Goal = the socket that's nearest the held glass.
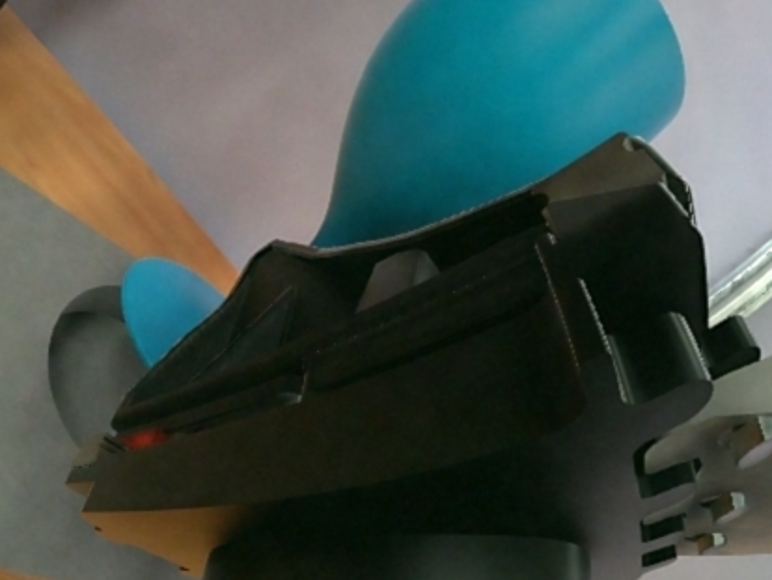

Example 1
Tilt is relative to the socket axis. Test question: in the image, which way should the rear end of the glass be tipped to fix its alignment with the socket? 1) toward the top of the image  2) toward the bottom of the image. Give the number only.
2
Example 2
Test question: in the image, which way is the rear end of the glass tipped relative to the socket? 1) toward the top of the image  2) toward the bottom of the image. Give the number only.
1
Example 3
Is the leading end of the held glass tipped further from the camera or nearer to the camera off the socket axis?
nearer
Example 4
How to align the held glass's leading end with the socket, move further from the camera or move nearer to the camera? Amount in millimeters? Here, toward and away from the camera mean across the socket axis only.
7.3 mm nearer
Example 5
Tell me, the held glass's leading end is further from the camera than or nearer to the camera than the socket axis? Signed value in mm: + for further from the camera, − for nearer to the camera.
7.3
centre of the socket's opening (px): [146, 383]
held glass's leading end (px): [208, 348]
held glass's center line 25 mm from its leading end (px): [264, 304]
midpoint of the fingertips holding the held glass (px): [302, 255]
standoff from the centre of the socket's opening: 27.0 mm
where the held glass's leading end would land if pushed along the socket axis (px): [158, 375]
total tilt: 13°
